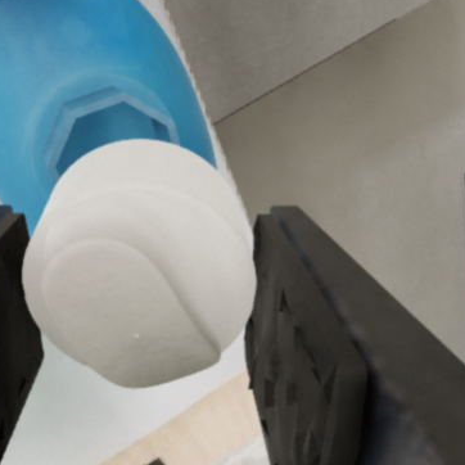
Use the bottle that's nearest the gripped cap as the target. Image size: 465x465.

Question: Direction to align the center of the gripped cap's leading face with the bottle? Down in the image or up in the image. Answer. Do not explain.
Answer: up
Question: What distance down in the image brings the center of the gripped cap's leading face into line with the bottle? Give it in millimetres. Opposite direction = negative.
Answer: -5.8
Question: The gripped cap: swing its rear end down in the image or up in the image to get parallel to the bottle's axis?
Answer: up
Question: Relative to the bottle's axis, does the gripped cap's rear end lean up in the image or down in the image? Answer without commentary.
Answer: down
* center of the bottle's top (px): [119, 170]
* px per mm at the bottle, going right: 5.2
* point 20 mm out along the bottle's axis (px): [144, 198]
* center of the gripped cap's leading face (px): [144, 239]
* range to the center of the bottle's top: 10.8 cm
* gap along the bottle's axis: 22.3 mm
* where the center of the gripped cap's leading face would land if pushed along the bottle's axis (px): [117, 202]
